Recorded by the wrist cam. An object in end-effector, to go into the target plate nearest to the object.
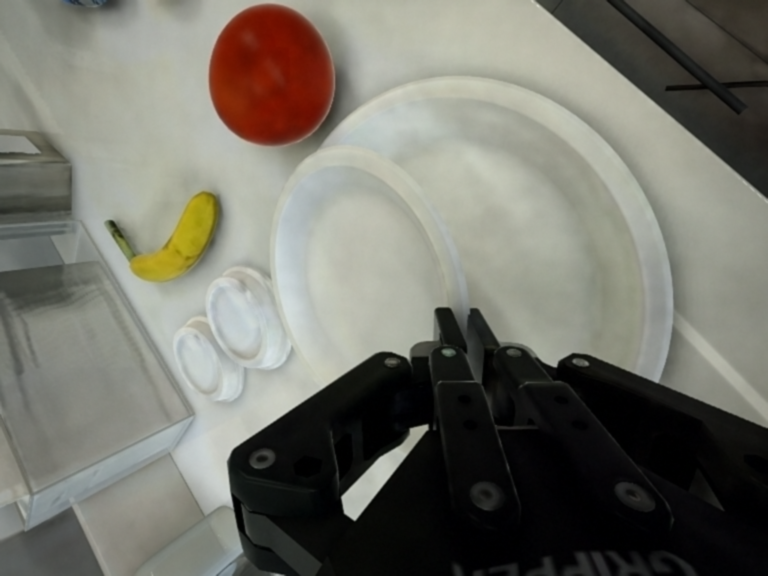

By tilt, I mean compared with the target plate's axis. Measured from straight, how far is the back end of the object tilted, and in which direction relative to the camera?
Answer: 8.7°, away from the camera
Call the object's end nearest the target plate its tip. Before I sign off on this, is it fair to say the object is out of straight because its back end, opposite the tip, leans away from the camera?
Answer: Yes
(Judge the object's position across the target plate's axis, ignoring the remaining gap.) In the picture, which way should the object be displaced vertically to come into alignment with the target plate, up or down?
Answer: Down
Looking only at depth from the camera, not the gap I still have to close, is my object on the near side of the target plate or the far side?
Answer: It's on the far side.
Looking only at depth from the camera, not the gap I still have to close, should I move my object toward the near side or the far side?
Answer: Toward the near side.
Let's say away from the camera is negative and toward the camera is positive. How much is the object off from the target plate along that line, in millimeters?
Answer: -22 mm
